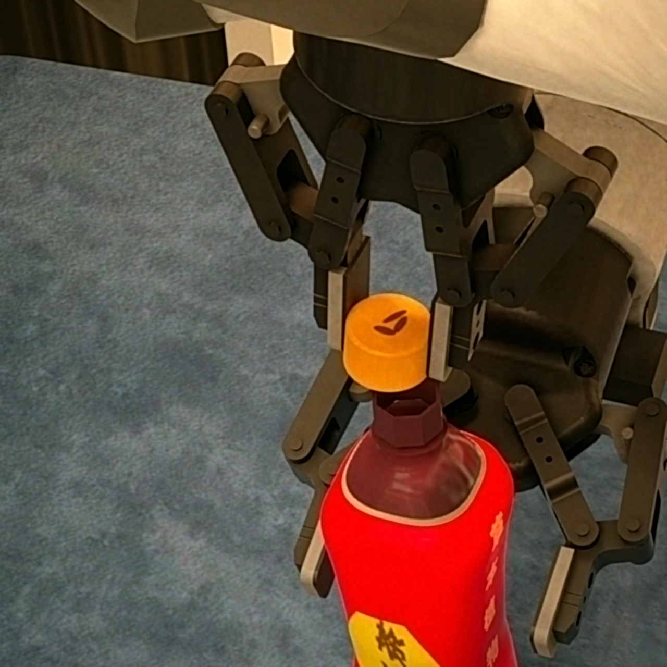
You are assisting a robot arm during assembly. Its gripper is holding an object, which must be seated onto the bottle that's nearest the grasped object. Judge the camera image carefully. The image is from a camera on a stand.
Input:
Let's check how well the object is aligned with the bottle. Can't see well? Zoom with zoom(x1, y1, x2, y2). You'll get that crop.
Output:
zoom(290, 280, 470, 460)
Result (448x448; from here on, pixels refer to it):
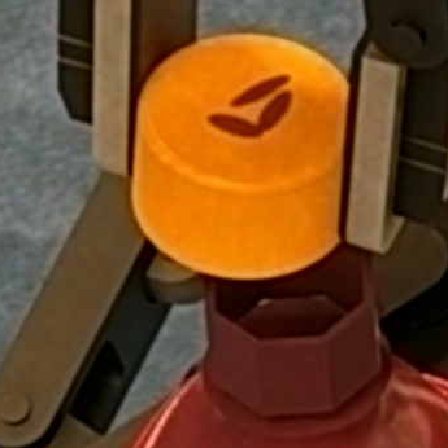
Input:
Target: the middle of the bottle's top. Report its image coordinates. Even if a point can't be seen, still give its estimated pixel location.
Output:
(288, 283)
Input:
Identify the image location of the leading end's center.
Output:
(243, 199)
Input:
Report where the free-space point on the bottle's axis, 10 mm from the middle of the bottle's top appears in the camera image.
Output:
(283, 233)
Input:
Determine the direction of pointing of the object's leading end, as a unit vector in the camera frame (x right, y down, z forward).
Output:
[-0.03, 0.70, 0.71]
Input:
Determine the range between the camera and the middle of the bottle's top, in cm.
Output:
84.0 cm
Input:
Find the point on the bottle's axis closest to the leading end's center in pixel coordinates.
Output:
(282, 225)
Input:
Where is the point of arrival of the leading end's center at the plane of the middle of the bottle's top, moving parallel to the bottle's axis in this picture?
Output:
(249, 257)
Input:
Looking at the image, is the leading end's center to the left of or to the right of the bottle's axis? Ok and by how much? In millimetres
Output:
5 mm left
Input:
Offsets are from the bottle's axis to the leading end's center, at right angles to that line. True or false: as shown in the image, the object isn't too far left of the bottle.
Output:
False
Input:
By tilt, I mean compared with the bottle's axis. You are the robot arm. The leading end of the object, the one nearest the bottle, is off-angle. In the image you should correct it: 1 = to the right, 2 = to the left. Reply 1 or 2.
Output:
1
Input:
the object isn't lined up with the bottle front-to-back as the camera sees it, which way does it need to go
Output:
forward, toward the camera
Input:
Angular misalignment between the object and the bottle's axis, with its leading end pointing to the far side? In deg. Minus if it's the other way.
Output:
0
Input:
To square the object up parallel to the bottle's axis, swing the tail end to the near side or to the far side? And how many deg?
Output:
0°
